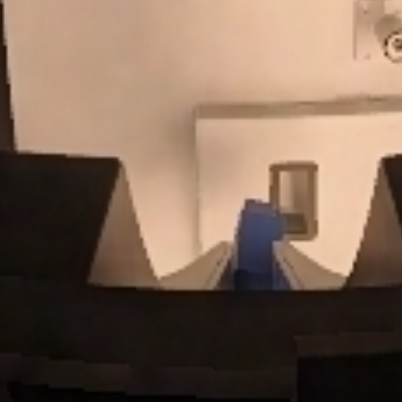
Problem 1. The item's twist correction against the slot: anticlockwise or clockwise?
The twist correction is anticlockwise.

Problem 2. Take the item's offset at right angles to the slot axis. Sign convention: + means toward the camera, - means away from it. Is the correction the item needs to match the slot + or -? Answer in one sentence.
The correction is -.

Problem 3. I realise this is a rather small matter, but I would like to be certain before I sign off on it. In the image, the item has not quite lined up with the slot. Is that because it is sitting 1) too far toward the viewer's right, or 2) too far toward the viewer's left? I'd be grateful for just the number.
2

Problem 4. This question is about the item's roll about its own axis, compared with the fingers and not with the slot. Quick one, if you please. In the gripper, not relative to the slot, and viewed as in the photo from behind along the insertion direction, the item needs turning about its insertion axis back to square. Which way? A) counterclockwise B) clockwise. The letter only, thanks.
A

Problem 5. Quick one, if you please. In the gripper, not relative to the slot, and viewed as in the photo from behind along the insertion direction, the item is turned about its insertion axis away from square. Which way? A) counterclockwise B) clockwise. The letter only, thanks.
B

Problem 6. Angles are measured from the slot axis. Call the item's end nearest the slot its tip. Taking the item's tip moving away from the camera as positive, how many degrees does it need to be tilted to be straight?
-4°
